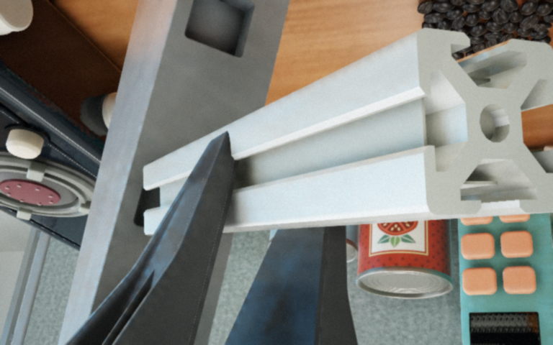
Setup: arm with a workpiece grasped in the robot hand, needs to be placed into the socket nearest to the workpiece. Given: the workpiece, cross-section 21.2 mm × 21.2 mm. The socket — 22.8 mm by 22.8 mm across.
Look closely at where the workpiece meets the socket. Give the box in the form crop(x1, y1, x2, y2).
crop(50, 30, 340, 320)
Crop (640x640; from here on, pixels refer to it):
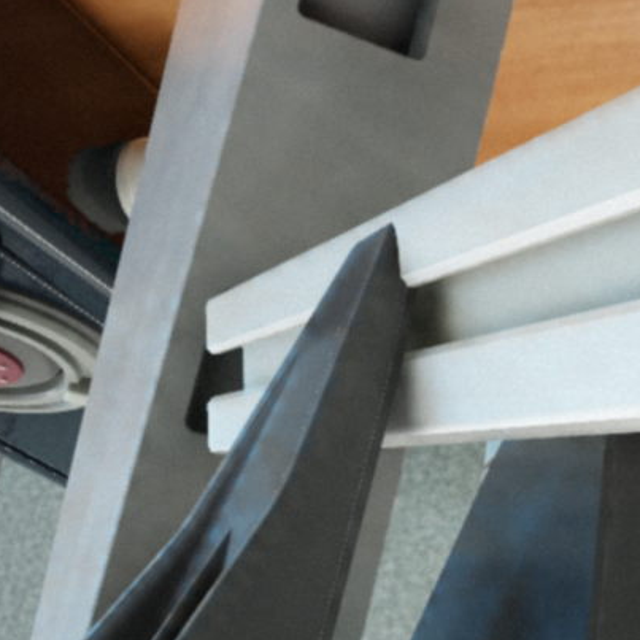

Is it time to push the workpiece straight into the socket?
No. Roll the workpiece 16° clockwise, as seen from its rear end. Move the workpiece 5.4 mm further from the camera. Then push it straight in.

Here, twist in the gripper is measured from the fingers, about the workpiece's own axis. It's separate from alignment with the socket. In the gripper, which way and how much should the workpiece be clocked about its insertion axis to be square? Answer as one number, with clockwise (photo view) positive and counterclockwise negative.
16°

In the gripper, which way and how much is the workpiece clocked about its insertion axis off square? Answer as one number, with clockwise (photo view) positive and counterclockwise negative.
-16°
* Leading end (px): (283, 374)
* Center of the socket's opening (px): (272, 375)
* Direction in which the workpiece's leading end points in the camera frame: [-0.42, 0.11, 0.90]
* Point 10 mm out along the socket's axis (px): (291, 371)
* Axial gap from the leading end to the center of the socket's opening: 24.4 mm
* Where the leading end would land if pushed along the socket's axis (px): (239, 384)
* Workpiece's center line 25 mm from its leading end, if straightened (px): (341, 362)
